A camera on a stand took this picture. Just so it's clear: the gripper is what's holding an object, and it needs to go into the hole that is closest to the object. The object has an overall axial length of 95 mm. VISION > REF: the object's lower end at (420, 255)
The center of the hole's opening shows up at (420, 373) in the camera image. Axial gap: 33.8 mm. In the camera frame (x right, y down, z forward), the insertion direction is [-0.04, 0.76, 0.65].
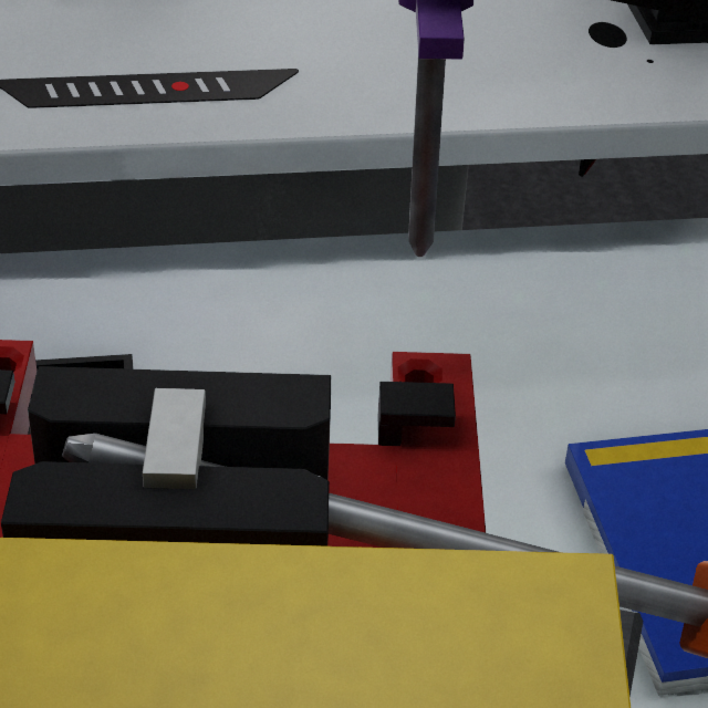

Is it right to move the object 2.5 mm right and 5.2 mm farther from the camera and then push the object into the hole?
No. That move goes the wrong way. Move the object 2.5 mm right and 5.2 mm closer to the camera. Then slide it straight in.
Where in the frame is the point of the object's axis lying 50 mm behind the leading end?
(430, 75)
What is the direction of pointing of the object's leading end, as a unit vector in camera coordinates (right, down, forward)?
[-0.02, 0.76, 0.65]
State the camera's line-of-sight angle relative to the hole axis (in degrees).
49 deg
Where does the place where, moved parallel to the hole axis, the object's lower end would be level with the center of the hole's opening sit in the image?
(411, 359)
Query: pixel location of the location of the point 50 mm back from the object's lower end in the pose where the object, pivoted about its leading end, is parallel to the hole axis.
(434, 75)
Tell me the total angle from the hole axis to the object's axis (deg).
1 deg
